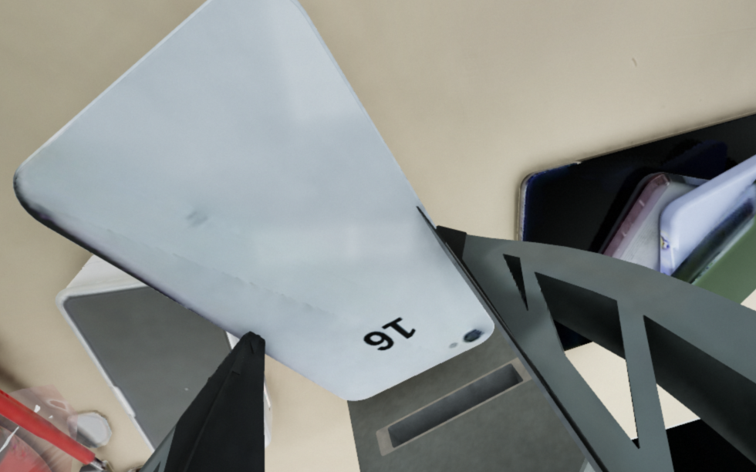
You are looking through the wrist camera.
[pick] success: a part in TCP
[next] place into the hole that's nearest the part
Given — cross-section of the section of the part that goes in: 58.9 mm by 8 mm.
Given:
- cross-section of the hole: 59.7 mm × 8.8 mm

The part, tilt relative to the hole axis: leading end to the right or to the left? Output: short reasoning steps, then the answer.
Leading end at (419, 362)
50 mm back along its center line: (342, 289)
If it were straight, that would be at (355, 266)
The difference has a component of 14.9 px to the left
At about 3.46 px/mm, that's 14.9 / 3.46 = 4.3 mm
Its rear end leans asin(4.3 / 50) = 5° that way, so its leading end points to the right
=> right

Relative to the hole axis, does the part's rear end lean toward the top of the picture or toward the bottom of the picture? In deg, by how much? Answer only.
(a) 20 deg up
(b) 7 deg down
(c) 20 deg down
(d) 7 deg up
b

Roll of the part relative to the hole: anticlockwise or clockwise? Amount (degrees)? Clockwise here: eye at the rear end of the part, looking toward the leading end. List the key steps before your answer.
Across its leading end, its midline runs from (359, 391) to (484, 330)
Matched to the hole, that would run from (361, 398) to (480, 323)
So it's rolled about 6° clockwise
=> 6 deg clockwise

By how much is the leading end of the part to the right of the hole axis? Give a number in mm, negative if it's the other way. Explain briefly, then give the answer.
Leading end at (419, 362), hole at (452, 405)
Gap along the axis ≈ 36.1 mm
Pushed straight in, it lands at (450, 408)
Its miss has a component of 2.9 px to the left
Scale that way ≈ 2.39 px/mm
Offset = 2.9 / 2.39 = 1.2 mm
=> -1.2
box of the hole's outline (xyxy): [387, 362, 523, 448]
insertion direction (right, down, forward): [0.44, 0.73, 0.52]
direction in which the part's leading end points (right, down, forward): [0.51, 0.62, 0.59]
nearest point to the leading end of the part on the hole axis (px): (422, 358)
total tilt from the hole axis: 9 deg
